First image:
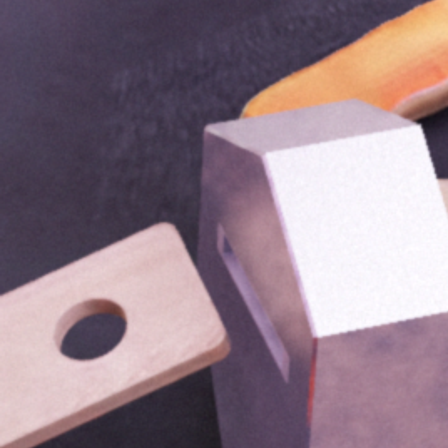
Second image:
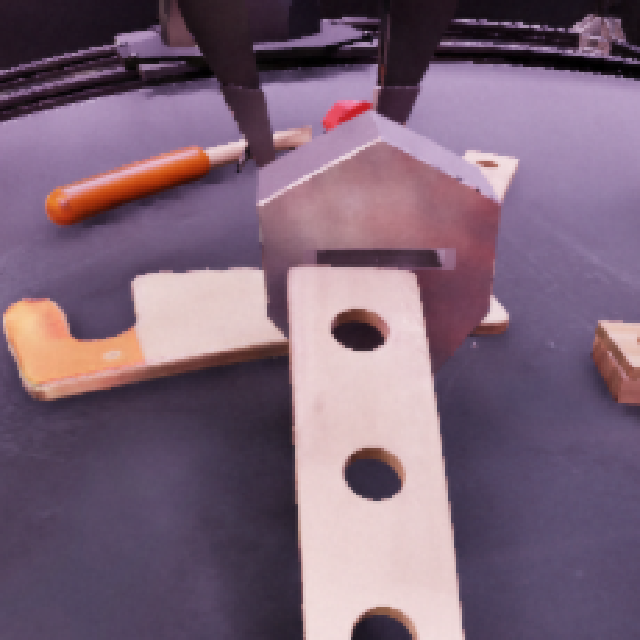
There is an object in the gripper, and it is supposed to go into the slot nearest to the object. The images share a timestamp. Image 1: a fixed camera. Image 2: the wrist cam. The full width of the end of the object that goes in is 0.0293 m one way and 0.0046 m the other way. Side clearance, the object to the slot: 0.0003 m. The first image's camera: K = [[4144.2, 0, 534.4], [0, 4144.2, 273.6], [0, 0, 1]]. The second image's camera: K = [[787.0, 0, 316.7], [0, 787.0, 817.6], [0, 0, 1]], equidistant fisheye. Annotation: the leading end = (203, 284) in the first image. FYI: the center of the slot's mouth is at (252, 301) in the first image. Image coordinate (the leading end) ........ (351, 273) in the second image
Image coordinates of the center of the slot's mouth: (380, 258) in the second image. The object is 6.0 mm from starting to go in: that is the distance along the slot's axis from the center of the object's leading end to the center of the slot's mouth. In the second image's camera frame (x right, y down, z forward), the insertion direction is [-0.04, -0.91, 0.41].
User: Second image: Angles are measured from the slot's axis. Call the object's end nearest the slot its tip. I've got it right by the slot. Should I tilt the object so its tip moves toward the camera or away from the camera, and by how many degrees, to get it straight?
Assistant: Tip away from the camera, 19°
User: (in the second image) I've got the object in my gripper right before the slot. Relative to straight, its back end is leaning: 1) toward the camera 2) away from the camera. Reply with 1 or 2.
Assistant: 2
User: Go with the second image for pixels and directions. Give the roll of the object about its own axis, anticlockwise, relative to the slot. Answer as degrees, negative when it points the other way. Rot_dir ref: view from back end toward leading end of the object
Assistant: -5
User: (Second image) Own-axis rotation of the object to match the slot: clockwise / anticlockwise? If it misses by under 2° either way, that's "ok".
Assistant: Anticlockwise
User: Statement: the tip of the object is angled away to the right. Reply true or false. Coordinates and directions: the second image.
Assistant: true
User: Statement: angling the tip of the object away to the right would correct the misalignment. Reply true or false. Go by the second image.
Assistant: false
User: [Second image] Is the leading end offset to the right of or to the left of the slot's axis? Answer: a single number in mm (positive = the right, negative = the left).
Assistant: -7.4
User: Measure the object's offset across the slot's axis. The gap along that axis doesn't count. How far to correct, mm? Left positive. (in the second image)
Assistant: -7.4 mm
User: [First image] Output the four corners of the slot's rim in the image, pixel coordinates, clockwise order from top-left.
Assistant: (224, 233), (283, 348), (281, 371), (222, 256)
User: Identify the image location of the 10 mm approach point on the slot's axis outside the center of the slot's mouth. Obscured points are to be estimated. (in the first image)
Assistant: (195, 313)
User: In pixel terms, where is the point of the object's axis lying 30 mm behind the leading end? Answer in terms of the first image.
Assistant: (39, 361)
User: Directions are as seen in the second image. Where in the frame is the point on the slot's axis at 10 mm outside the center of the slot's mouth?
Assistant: (385, 276)
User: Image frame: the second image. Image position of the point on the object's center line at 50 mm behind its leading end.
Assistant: (368, 446)
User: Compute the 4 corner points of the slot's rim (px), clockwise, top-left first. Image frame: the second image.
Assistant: (316, 251), (444, 249), (443, 267), (316, 269)
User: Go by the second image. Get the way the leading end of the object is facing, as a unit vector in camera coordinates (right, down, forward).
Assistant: [-0.05, -1.00, 0.08]
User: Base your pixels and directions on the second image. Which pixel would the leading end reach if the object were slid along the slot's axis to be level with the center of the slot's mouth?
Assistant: (349, 262)
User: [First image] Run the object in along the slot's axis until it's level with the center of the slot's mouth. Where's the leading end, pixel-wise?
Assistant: (237, 278)
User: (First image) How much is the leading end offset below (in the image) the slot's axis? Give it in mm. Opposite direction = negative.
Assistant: -4.4
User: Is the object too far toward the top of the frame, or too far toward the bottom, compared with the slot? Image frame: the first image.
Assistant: Too far toward the top
